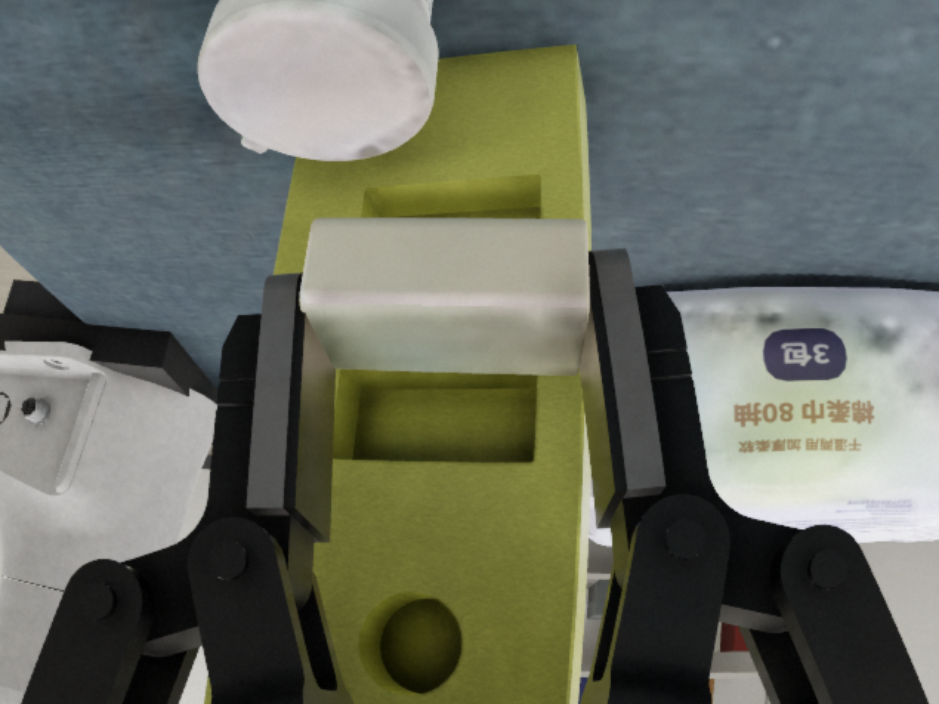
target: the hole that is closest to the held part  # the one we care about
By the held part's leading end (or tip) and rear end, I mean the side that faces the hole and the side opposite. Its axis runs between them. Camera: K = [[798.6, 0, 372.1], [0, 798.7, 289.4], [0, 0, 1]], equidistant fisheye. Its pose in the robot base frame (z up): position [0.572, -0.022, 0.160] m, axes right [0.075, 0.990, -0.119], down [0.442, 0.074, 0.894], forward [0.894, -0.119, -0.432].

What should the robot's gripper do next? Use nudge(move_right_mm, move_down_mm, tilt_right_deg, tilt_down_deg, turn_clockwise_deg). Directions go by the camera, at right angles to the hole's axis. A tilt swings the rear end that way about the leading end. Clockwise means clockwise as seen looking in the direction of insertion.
nudge(-15.4, -1.9, -9, 0, 1)

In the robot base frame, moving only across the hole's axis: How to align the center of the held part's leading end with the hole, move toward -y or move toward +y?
-y

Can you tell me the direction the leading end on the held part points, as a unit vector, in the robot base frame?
[1.00, 0.09, 0.02]

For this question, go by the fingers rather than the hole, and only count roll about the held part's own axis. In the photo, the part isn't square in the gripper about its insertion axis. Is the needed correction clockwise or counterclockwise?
Counterclockwise

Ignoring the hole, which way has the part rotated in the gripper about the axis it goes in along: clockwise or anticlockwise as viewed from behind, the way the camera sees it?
clockwise

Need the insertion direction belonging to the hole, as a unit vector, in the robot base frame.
[0.97, 0.24, 0.00]

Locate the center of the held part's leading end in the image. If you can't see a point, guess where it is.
[456, 333]

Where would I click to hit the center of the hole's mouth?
[431, 413]

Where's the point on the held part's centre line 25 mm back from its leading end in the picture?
[444, 259]

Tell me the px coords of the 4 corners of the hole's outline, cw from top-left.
[340, 368], [537, 364], [534, 462], [328, 458]

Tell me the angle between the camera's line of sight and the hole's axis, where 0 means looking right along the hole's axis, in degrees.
23°

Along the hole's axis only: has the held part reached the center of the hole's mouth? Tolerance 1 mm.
no

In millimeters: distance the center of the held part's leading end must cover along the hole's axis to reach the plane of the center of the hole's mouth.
44.0 mm

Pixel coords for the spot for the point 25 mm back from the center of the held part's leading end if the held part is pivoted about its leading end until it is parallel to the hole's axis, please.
[417, 262]

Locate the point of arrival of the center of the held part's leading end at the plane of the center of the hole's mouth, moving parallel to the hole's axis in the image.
[500, 413]
